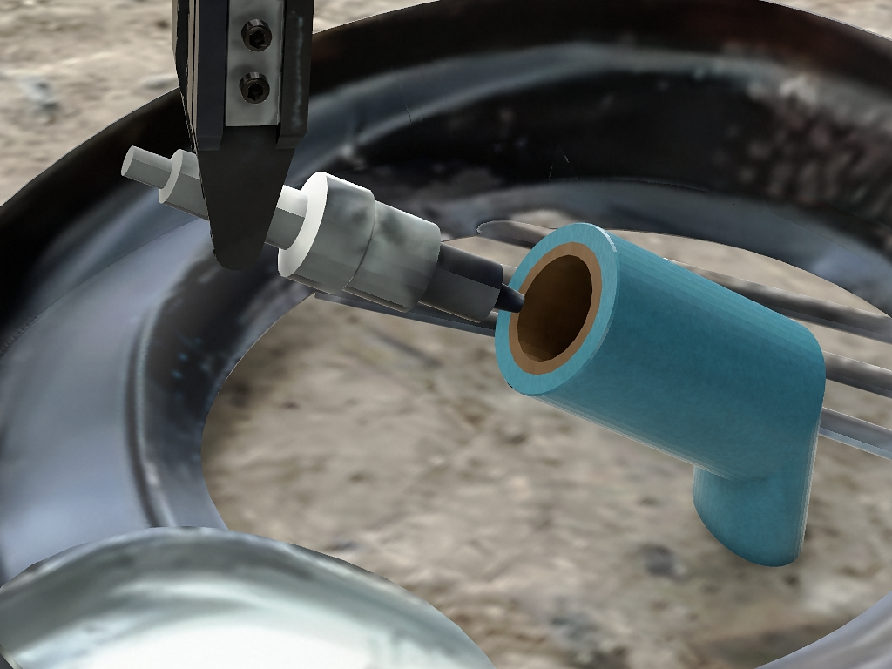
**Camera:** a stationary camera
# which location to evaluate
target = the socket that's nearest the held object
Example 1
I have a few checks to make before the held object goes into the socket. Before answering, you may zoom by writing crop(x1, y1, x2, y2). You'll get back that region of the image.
crop(170, 20, 720, 570)
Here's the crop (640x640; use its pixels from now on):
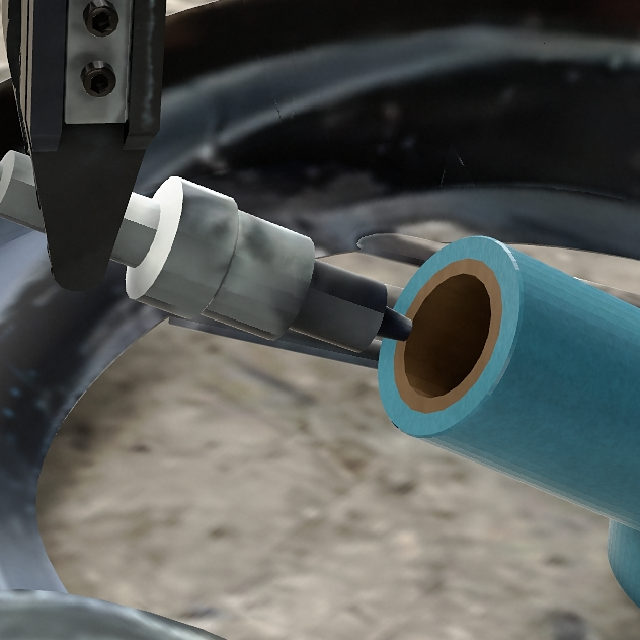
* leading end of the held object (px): (407, 330)
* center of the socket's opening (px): (446, 335)
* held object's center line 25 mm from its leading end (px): (282, 284)
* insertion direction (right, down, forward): [0.76, 0.32, 0.56]
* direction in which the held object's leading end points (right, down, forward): [0.86, 0.31, 0.40]
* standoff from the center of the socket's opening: 5.5 mm
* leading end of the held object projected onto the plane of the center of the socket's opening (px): (430, 341)
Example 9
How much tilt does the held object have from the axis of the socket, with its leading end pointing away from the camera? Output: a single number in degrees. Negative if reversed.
-10.3
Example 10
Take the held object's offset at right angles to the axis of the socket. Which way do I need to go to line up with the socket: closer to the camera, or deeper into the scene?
Closer to the camera.
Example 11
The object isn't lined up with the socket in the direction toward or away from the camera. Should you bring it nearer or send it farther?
Nearer
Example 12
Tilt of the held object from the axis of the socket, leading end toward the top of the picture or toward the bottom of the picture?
up
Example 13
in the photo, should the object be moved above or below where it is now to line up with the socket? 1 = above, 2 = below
1
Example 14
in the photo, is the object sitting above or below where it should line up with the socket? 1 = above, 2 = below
2
